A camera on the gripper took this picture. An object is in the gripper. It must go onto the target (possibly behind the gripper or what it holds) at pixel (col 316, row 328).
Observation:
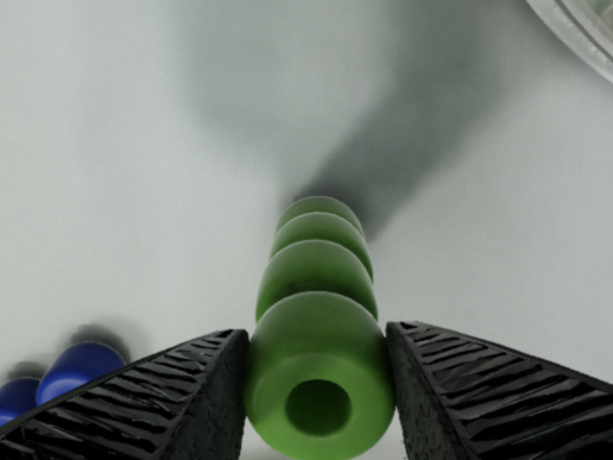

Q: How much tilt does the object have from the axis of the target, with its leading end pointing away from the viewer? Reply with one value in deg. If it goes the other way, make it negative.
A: 0

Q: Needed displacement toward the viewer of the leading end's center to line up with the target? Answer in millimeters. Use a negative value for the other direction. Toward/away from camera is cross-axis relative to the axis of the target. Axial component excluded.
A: 0

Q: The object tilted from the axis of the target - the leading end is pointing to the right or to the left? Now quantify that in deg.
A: 1° right
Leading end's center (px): x=317, y=344
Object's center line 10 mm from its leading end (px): x=318, y=375
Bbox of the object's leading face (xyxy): [254, 287, 382, 397]
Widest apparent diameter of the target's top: 119 px
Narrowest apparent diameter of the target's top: 102 px
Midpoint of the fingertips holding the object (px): x=317, y=343
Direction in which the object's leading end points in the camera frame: [0.08, -0.31, 0.95]
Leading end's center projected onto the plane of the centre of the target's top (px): x=316, y=327
